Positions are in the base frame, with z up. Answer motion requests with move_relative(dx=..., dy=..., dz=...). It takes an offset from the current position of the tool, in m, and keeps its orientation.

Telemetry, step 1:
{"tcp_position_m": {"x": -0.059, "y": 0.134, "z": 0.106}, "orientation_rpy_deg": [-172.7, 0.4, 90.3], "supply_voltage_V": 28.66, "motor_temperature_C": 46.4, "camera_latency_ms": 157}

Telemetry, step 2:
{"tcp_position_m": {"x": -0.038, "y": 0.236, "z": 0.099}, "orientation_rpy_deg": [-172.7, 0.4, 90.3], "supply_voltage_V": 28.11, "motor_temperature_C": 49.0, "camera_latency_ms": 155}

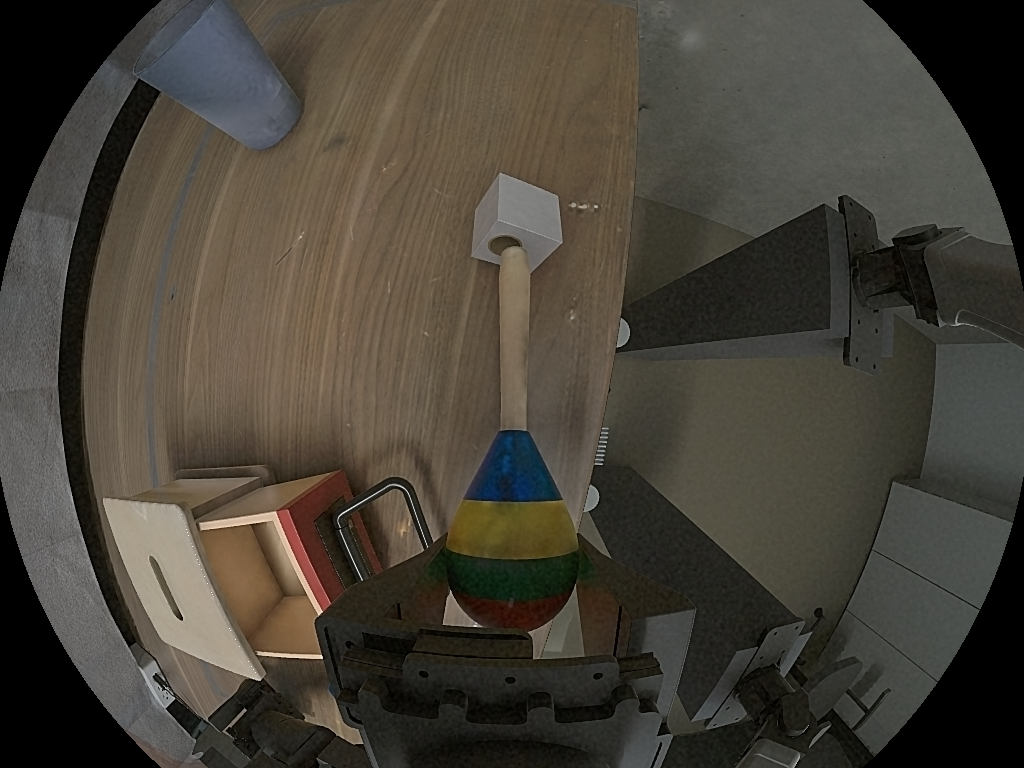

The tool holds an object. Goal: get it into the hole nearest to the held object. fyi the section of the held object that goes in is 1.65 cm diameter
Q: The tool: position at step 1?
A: {"x": -0.059, "y": 0.134, "z": 0.106}

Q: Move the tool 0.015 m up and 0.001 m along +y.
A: move_relative(dx=0.000, dy=0.001, dz=0.015)
